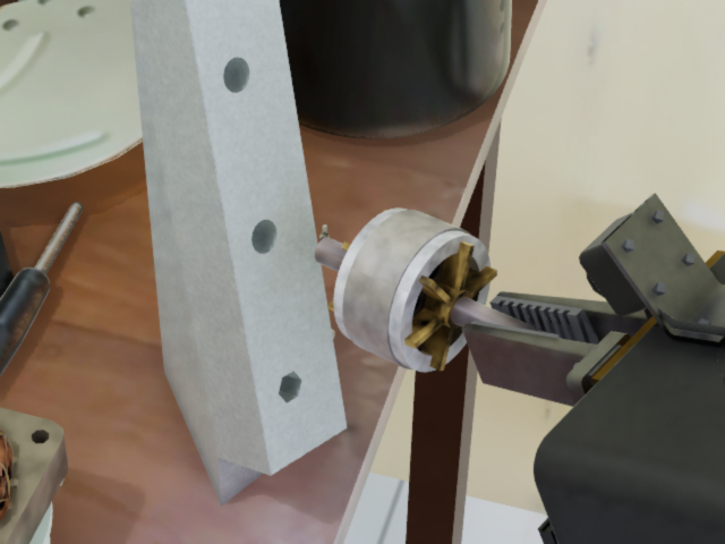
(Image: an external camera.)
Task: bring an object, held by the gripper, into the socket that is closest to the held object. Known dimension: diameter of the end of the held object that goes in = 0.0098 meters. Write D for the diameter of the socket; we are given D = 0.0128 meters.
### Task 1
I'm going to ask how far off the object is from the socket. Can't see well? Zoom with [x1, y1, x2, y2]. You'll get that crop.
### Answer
[220, 140, 420, 340]
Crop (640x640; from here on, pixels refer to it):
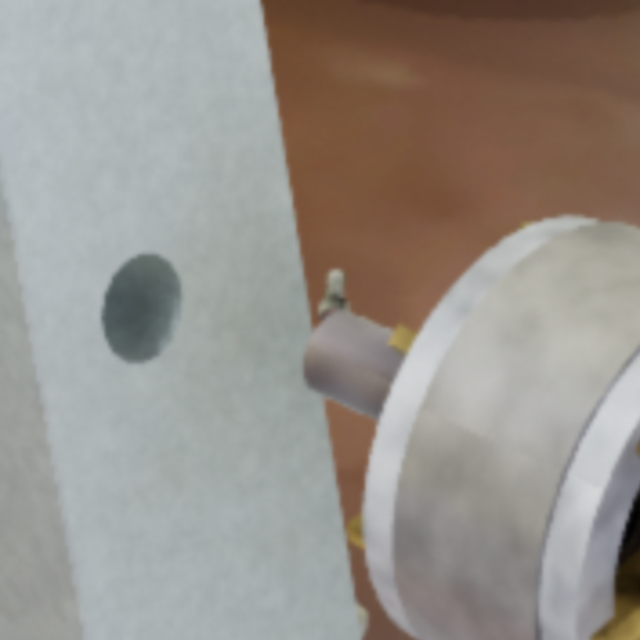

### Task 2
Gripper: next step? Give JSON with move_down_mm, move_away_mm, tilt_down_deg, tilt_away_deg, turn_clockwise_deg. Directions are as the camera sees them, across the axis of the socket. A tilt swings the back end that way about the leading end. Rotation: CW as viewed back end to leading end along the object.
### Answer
{"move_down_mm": 0.1, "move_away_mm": -2.1, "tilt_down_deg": -9, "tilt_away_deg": -7, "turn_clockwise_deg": 0}
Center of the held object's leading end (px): (331, 352)
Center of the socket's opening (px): (142, 308)
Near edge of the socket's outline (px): (103, 299)
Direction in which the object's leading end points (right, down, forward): [-0.76, -0.33, 0.56]
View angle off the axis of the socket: 45 deg
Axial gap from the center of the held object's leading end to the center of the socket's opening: 29.2 mm
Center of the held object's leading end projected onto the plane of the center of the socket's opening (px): (154, 310)
